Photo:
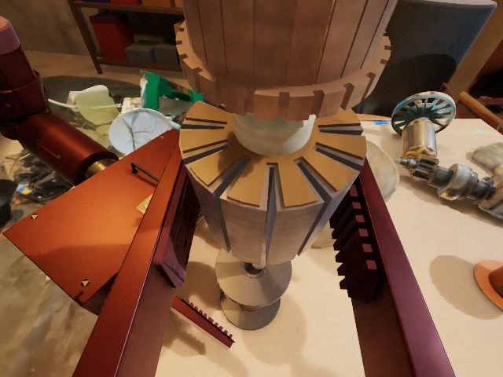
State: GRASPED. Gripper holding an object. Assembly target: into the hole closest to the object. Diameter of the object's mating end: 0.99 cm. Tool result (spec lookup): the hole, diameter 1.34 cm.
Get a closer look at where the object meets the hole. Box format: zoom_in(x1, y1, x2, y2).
zoom_in(210, 220, 310, 320)
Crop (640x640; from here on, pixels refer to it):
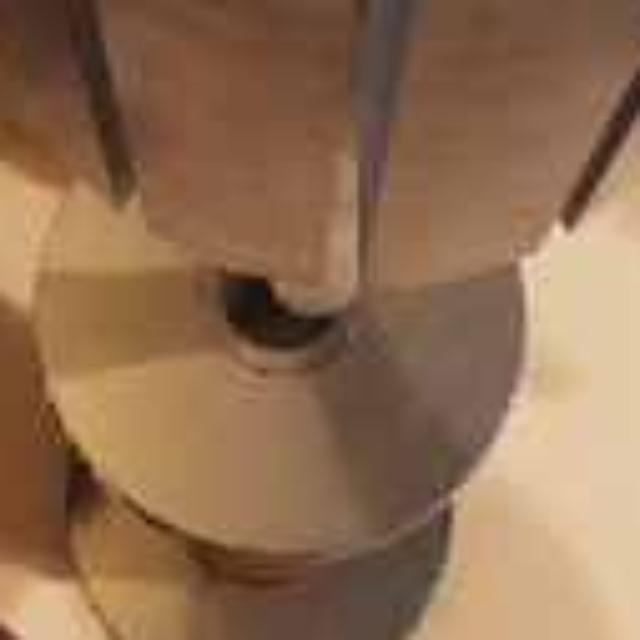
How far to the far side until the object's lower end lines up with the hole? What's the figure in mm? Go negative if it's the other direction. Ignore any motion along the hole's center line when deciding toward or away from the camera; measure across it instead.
2
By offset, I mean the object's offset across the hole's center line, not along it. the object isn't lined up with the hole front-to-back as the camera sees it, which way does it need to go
back, away from the camera
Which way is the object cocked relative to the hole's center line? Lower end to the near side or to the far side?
far side
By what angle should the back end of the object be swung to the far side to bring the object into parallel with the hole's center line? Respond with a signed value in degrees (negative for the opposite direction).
10.8
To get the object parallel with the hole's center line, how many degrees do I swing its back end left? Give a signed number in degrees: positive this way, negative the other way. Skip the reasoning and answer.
-0.8
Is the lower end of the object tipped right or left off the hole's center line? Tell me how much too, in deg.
0.8° right
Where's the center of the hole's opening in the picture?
(281, 289)
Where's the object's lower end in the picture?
(314, 270)
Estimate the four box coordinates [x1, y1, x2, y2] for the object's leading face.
[267, 224, 360, 318]
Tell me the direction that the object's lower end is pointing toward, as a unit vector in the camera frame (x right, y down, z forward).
[0.00, 0.54, 0.84]
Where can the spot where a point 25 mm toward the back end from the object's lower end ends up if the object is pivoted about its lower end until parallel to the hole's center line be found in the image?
(330, 150)
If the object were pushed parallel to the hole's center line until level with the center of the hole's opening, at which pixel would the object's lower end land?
(309, 307)
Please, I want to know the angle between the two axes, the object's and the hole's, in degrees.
10.8
